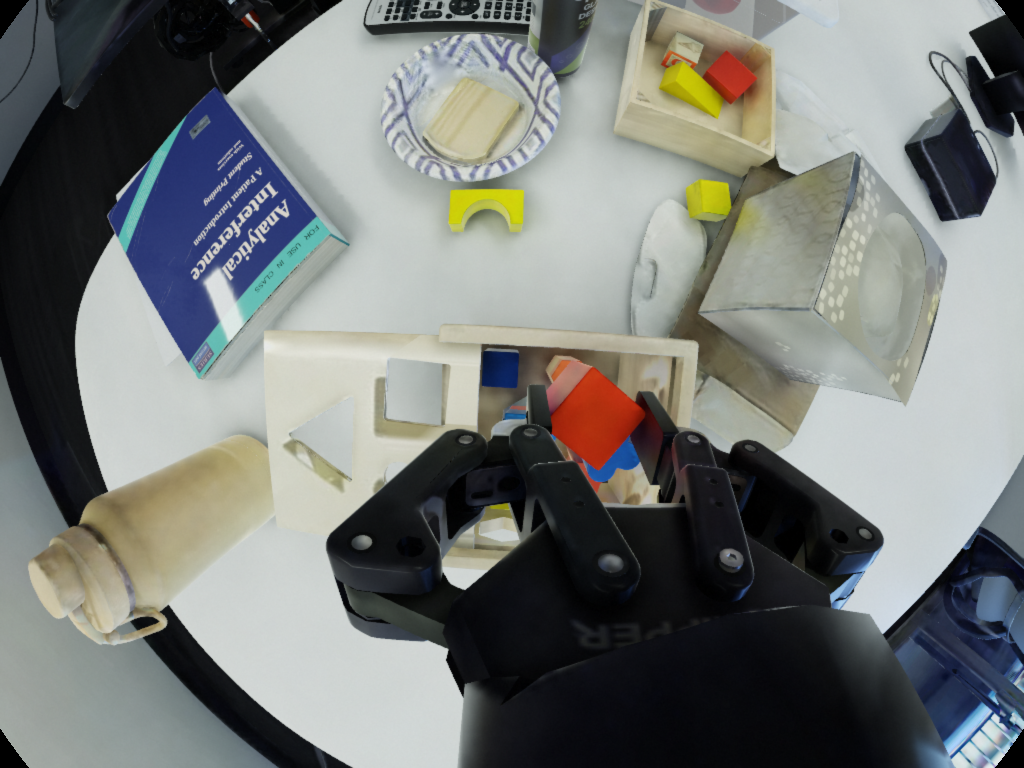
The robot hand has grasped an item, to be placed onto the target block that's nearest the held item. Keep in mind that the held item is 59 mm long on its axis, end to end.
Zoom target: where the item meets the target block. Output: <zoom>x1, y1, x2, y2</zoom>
<zoom>480, 300, 640, 460</zoom>
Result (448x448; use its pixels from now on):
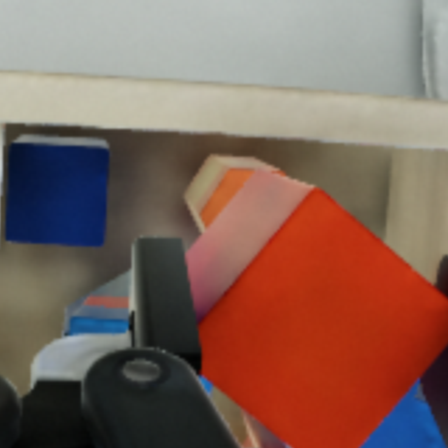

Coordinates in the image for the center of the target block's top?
(254, 217)

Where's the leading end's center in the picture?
(268, 276)

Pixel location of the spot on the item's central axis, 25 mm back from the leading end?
(290, 297)

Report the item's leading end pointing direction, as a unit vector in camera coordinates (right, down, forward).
[0.00, -0.10, 0.99]

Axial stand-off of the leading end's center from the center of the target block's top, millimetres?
Unclear when looking along the axis: probably 79 to 109 mm. A side view would help.

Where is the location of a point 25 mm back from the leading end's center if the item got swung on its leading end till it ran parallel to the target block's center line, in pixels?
(291, 301)

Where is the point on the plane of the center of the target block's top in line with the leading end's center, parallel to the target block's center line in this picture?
(218, 221)

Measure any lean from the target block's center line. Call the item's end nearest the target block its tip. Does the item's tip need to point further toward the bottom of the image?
No

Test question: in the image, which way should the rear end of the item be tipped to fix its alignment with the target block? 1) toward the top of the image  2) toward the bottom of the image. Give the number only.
2
